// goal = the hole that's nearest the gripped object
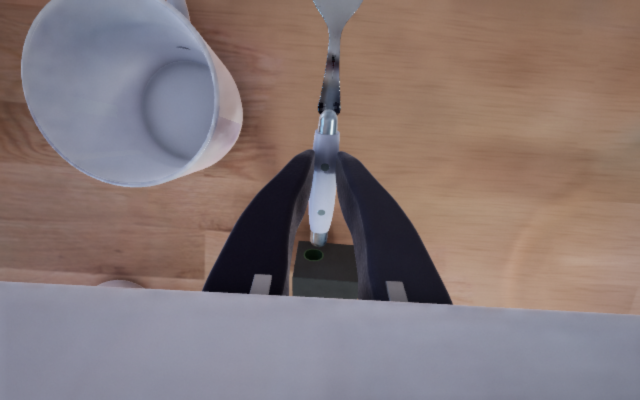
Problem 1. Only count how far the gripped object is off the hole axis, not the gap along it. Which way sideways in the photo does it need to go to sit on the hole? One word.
left
